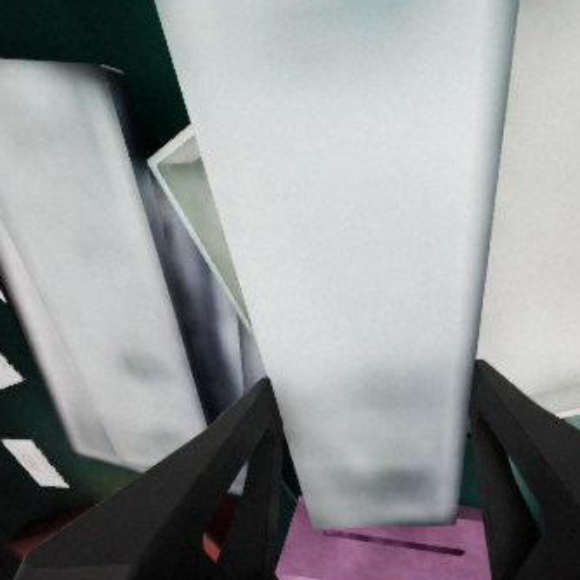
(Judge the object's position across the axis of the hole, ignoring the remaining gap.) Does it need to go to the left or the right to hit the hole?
right
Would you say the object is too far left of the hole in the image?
Yes
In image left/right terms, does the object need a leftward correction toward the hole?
No
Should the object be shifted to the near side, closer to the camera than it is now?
Yes
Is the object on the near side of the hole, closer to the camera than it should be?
No
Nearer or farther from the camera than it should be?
farther
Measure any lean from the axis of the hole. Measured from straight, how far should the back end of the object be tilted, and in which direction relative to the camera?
12.6°, toward the camera
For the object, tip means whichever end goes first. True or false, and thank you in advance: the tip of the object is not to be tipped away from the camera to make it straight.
False
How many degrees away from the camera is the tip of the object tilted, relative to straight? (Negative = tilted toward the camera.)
-12.6°
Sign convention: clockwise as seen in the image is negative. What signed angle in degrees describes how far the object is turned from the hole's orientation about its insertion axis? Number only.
9.8
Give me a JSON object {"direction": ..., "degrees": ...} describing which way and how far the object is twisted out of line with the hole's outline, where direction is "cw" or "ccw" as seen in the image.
{"direction": "ccw", "degrees": 9.8}
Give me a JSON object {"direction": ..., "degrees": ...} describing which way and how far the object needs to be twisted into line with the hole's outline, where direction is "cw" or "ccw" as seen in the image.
{"direction": "cw", "degrees": 9.8}
